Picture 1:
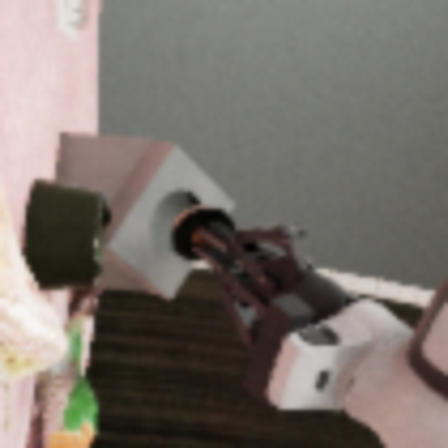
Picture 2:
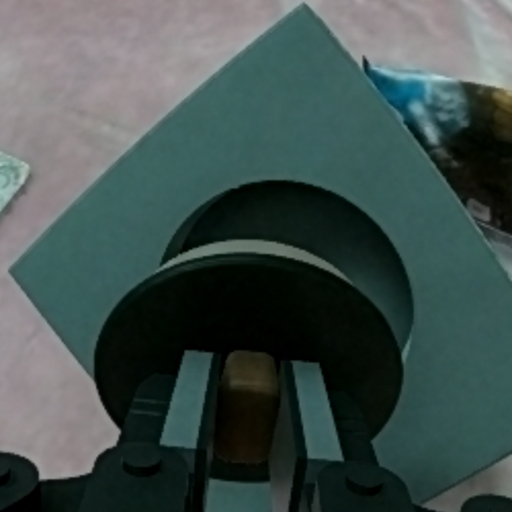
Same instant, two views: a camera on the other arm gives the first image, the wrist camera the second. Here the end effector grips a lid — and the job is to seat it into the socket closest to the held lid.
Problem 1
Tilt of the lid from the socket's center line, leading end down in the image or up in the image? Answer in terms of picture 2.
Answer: up
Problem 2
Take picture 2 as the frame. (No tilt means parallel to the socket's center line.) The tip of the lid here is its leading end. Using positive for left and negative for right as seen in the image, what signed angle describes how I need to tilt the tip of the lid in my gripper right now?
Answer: -11°
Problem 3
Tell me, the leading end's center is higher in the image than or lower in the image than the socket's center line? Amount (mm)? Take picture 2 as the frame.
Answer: 1.1 mm higher
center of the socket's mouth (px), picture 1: (177, 222)
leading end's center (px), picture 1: (198, 228)
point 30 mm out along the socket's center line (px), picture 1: (200, 229)
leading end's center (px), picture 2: (249, 342)
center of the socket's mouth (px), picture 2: (279, 314)
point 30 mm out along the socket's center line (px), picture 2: (247, 353)
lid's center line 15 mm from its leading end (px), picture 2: (246, 394)
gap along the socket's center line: 26.5 mm
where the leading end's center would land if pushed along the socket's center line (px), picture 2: (277, 309)
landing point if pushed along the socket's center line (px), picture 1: (178, 221)
